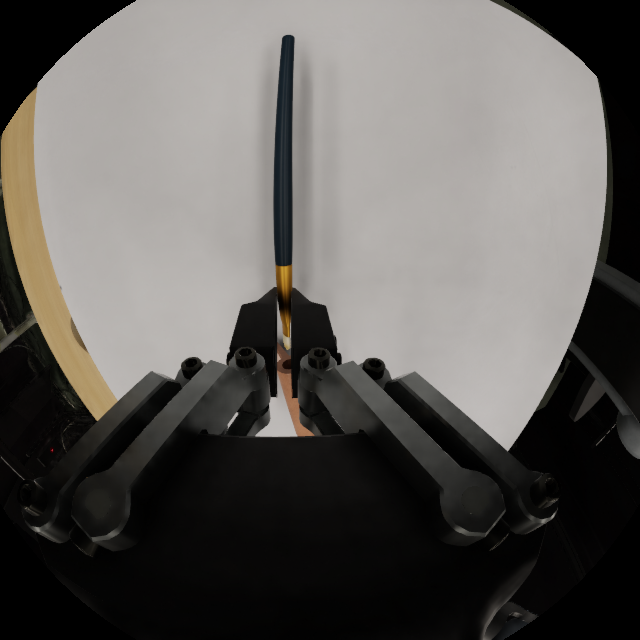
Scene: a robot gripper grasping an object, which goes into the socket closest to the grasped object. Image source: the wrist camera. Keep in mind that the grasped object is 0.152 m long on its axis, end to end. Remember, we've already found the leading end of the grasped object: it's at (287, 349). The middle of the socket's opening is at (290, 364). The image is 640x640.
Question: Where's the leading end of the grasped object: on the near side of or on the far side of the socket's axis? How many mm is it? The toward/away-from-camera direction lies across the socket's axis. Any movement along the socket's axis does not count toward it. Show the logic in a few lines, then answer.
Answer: Leading end at (287, 349), socket at (290, 364)
Gap along the axis ≈ 8.3 mm
Pushed straight in, it lands at (290, 361)
Its miss has a component of 2.1 px to the far side
Scale that way ≈ 1.16 px/mm
Offset = 2.1 / 1.16 = 1.8 mm
So: Far side, 1.8 mm

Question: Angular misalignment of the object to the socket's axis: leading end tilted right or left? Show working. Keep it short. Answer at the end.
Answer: Leading end at (287, 349)
50 mm back along its center line: (283, 250)
If it were straight, that would be at (266, 253)
The difference has a component of 17.1 px right
At about 2.35 px/mm, that's 17.1 / 2.35 = 7.3 mm
Its tail end leans asin(7.3 / 50) = 8° that way, so its leading end points left
So: Left

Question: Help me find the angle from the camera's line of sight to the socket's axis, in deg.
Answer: 52°

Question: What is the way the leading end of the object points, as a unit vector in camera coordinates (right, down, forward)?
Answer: [-0.02, 0.89, 0.46]
